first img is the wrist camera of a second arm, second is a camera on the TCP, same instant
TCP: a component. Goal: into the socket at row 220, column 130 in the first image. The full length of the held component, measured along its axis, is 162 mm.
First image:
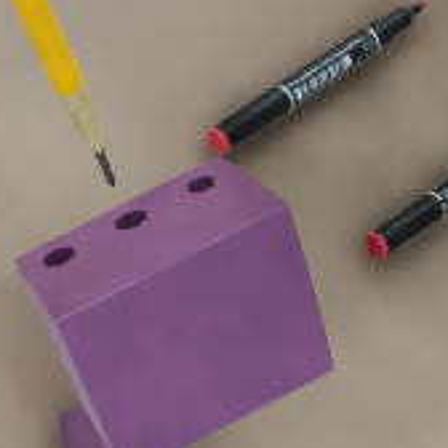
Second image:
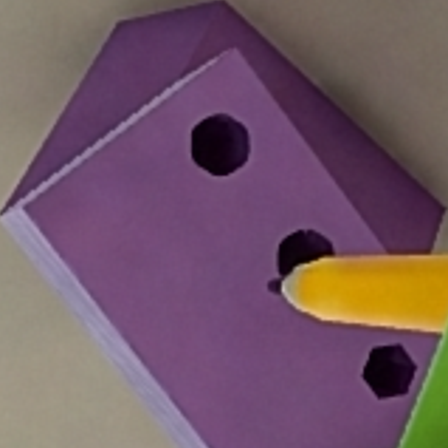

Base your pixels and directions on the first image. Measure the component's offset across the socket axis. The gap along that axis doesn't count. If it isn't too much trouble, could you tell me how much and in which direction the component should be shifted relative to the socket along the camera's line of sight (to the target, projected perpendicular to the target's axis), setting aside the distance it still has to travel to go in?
9.1 mm away from the camera

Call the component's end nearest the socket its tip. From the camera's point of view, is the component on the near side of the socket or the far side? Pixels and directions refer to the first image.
The near side.

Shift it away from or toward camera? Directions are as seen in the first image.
Away
